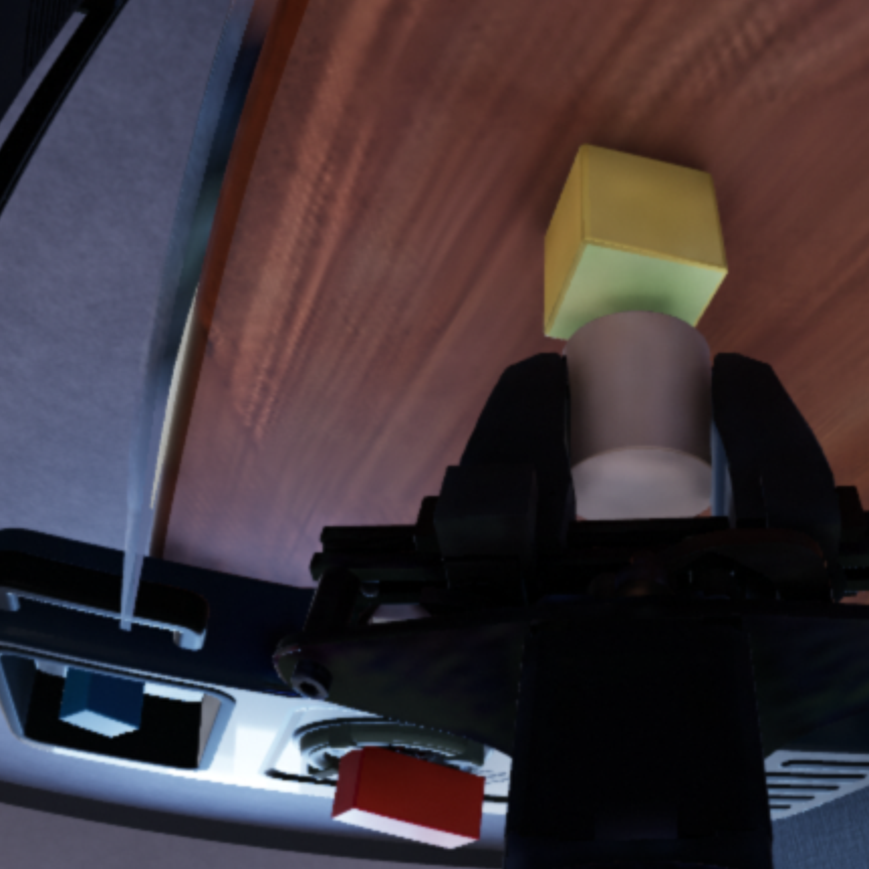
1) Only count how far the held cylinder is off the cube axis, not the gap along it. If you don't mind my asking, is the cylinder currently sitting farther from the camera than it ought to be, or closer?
farther
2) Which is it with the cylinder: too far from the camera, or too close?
Too far from the camera, 3.7 mm.
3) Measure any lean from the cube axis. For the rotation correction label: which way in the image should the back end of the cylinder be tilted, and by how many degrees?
Right, 2°
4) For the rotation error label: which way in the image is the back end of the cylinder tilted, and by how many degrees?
Left, 2°
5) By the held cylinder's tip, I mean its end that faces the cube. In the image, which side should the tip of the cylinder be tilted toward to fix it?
Left
